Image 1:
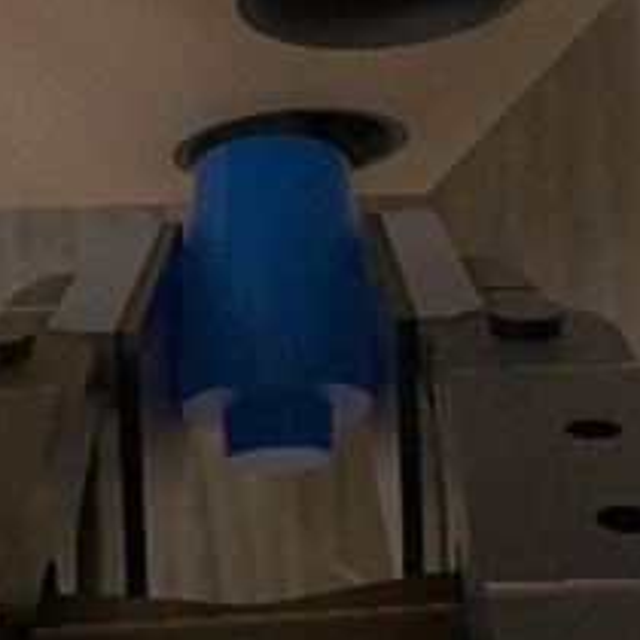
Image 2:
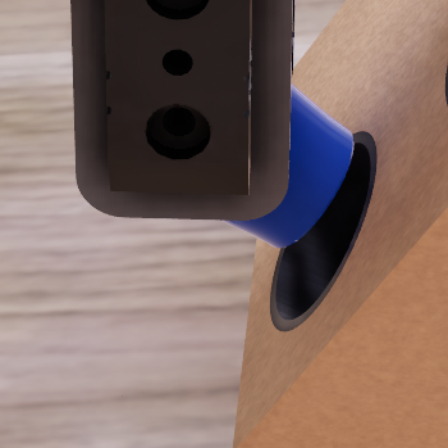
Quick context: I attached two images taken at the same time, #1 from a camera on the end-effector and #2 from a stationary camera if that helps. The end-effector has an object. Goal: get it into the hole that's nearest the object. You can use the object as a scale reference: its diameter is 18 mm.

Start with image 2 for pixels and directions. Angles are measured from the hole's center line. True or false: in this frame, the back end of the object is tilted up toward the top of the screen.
True
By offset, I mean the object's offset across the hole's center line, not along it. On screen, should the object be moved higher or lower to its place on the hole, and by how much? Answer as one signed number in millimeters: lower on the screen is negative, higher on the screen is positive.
-3.7 mm
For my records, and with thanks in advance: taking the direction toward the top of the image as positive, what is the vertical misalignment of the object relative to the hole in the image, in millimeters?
+3.7 mm
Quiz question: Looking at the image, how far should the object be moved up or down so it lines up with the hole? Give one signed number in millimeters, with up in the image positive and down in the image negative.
-3.7 mm
